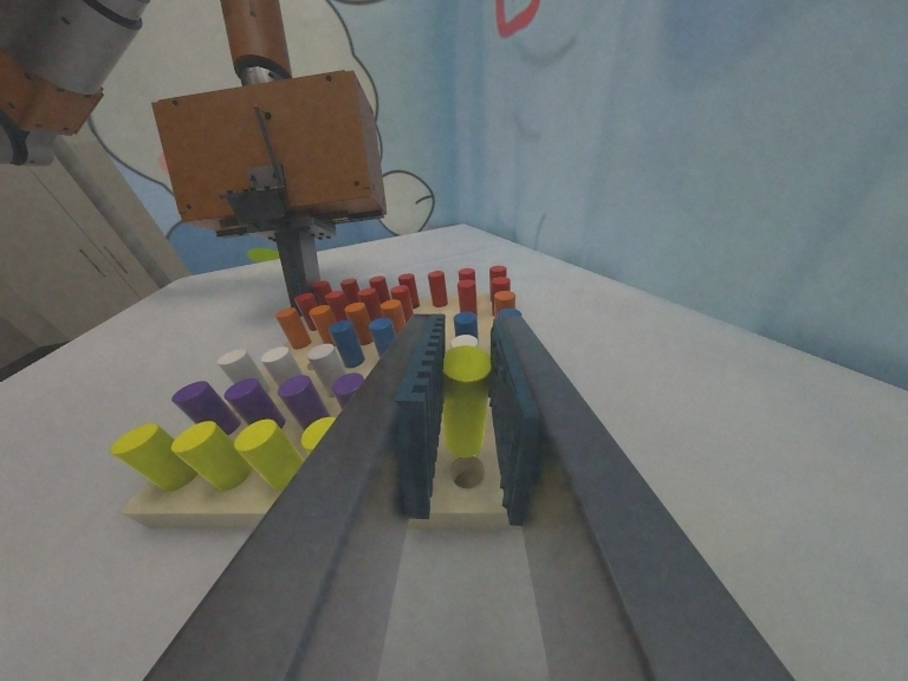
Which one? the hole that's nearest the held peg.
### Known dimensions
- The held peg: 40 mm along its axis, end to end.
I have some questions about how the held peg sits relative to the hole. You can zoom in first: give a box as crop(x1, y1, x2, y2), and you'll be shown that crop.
crop(380, 290, 600, 510)
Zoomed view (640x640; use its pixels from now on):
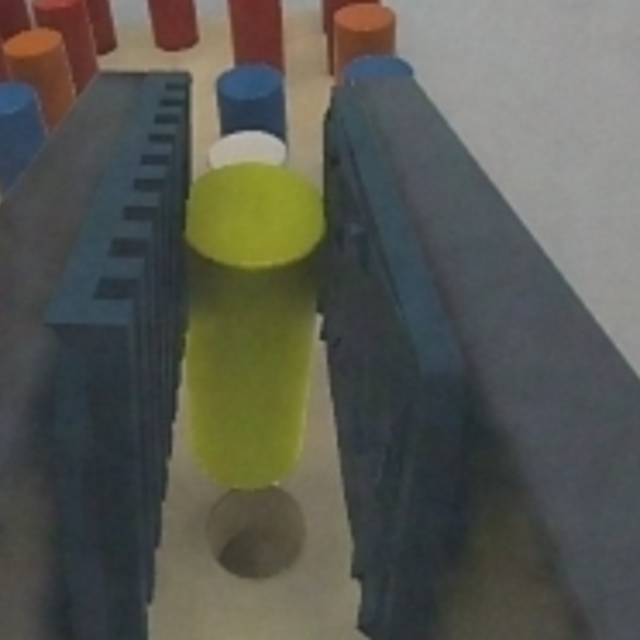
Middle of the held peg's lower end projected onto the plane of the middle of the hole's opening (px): (258, 526)
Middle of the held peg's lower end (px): (245, 436)
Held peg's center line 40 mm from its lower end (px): (252, 211)

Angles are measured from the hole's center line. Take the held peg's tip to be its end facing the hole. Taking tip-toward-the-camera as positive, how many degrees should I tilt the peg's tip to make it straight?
6 degrees

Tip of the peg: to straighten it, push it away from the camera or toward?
Toward
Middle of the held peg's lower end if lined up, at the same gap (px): (243, 437)
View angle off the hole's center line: 29°
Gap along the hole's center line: 21 mm
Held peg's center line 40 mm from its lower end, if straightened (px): (212, 188)

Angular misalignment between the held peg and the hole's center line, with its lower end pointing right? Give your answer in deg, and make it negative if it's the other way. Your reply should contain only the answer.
-5

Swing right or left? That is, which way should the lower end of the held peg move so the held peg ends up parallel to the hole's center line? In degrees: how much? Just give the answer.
Right, 5°
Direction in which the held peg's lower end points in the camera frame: [0.01, 0.77, 0.64]
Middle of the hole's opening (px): (255, 527)
